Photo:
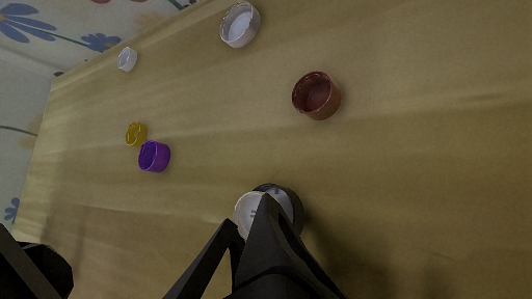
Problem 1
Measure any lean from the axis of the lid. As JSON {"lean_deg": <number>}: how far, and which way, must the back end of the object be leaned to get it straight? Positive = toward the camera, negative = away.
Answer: {"lean_deg": -9}
